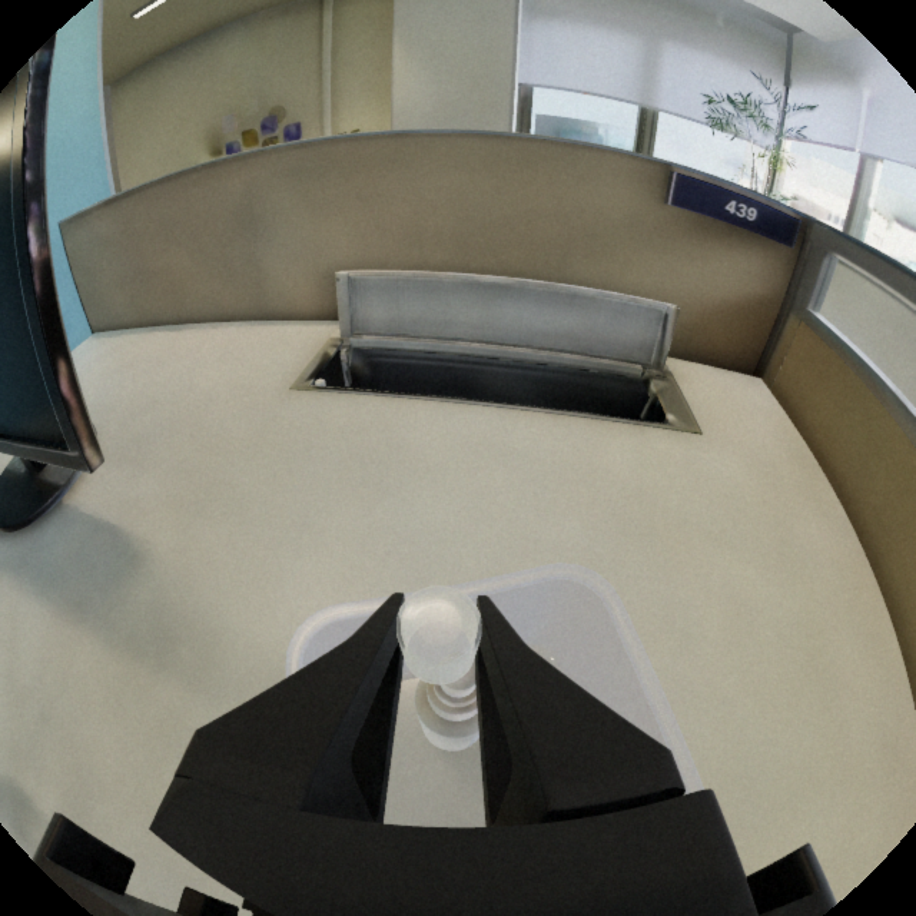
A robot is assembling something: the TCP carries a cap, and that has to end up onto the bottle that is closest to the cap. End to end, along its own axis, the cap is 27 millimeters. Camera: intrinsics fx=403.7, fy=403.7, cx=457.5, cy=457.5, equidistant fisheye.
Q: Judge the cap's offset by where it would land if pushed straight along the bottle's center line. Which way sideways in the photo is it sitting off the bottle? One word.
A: left
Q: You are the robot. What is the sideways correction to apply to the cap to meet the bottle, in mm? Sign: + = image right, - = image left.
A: +6.7 mm
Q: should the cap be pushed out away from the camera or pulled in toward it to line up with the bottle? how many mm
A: pulled in toward the camera, 1.9 mm
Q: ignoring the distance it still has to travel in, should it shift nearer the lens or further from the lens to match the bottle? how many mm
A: nearer the lens, 1.9 mm
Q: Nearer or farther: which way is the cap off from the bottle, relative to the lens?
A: Farther
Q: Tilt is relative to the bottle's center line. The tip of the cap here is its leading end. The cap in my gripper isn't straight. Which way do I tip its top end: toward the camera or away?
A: Away from the camera.
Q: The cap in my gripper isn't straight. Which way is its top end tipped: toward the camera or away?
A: Toward the camera.
